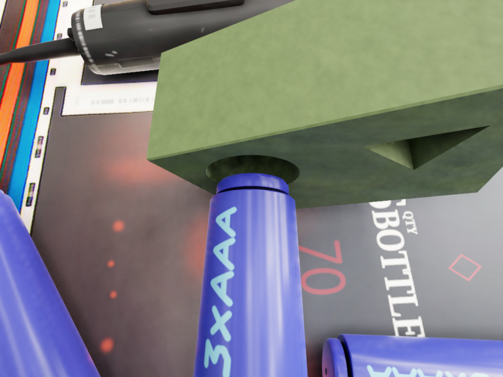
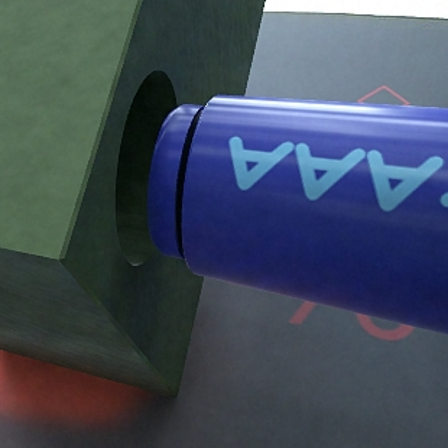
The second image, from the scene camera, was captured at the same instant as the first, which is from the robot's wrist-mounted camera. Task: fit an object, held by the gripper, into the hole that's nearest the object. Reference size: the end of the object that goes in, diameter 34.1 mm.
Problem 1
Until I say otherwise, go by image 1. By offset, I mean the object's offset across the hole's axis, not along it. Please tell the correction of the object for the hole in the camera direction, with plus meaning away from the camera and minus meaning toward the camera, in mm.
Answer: -2.0 mm
